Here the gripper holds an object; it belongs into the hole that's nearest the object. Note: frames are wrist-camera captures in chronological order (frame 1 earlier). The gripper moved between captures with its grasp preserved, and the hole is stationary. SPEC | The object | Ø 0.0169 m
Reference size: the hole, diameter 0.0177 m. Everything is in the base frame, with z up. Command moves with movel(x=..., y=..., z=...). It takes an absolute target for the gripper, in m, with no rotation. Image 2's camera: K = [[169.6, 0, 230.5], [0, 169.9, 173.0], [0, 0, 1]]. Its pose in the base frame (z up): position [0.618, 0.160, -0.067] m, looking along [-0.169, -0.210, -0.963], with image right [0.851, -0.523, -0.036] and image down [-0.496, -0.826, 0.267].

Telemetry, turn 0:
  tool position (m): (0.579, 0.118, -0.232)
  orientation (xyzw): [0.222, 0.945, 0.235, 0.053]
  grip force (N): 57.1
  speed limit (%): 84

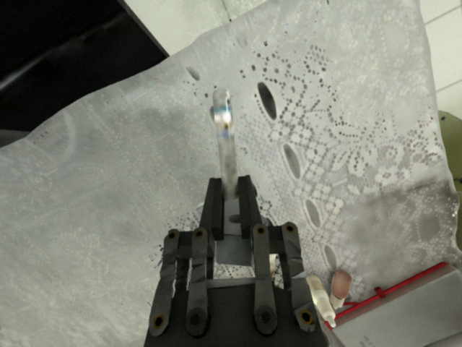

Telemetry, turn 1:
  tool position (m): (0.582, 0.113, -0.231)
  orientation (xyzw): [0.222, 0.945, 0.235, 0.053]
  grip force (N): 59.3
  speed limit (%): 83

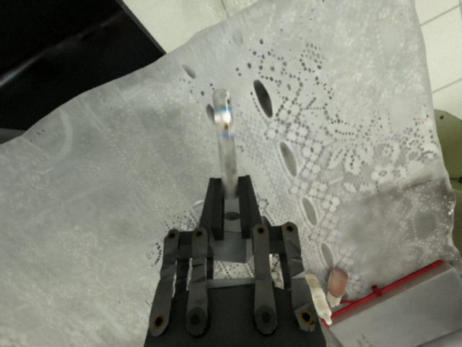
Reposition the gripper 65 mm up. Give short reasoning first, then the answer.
Now at (0.582, 0.113, -0.231)
Move by (0.000, 0.000, 0.065)
x: 0.582 + 0.000 = 0.582
y: 0.113 + 0.000 = 0.113
z: -0.231 + 0.065 = -0.166
Final answer: movel(x=0.582, y=0.113, z=-0.166)
